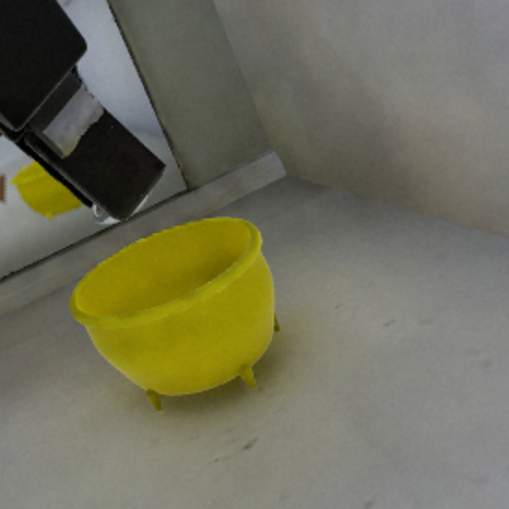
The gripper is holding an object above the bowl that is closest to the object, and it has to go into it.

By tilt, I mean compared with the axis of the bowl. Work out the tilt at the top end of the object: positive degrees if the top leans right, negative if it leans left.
-8°

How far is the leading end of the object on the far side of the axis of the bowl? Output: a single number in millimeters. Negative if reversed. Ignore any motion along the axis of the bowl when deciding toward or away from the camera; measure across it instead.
10.4

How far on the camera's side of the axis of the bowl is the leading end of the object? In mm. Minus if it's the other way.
-10.4

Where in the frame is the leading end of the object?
(126, 210)

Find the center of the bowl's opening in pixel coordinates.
(159, 264)

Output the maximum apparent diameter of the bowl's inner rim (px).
187

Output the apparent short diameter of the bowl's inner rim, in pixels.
66

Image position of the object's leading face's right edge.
(153, 194)

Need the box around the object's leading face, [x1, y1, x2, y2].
[99, 192, 153, 229]

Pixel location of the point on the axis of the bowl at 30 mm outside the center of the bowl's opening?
(119, 174)

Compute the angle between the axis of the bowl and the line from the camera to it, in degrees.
69

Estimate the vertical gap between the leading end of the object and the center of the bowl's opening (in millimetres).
16.3

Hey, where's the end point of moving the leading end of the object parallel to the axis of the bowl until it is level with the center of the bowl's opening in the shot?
(147, 256)

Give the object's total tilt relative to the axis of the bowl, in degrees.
8
